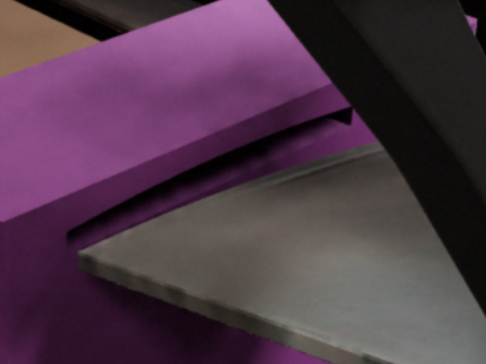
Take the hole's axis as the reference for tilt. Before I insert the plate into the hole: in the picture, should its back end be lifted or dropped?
Dropped

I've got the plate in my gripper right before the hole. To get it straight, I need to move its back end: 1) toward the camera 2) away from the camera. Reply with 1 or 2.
2

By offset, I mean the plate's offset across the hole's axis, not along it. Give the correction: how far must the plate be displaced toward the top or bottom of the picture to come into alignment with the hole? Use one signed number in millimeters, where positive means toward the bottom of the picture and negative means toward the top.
-1.6 mm
